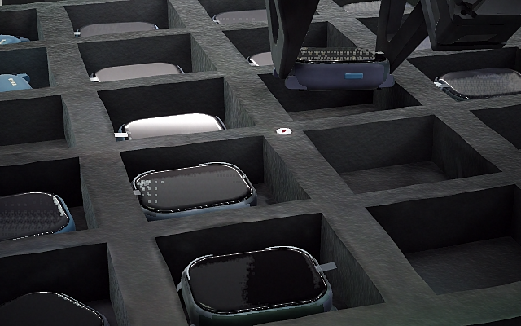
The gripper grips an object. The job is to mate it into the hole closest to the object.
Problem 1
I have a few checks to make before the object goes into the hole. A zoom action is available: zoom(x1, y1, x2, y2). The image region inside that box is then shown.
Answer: zoom(240, 0, 520, 280)
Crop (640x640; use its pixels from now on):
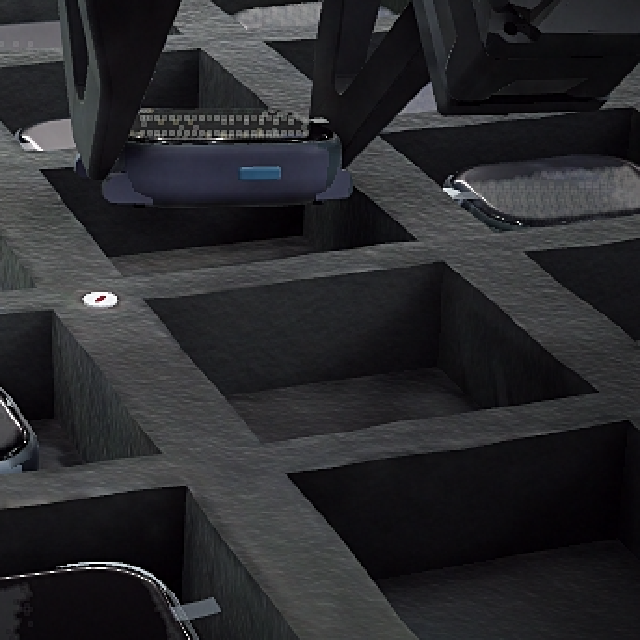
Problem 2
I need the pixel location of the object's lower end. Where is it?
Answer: x=210, y=196
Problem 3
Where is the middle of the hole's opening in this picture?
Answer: x=220, y=205
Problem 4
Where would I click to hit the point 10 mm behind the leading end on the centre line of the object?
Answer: x=212, y=144
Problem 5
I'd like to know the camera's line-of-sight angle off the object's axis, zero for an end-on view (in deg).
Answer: 79 deg
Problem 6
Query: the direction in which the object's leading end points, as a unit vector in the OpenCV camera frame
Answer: [-0.02, 0.96, 0.27]
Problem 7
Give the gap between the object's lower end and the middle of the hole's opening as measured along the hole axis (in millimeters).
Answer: 2.7 mm
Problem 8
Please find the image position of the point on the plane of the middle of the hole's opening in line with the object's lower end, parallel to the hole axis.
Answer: x=210, y=209
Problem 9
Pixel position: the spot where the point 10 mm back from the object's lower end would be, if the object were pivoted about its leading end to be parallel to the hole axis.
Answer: x=211, y=146
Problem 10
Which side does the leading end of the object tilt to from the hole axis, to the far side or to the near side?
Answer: Near side
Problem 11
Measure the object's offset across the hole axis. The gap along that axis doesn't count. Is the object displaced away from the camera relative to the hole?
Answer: No
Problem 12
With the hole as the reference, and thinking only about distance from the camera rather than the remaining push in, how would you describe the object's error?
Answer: Closer to the camera than the target
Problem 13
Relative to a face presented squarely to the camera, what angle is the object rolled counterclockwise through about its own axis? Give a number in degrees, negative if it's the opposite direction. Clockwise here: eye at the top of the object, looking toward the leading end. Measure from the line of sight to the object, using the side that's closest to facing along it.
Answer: 16
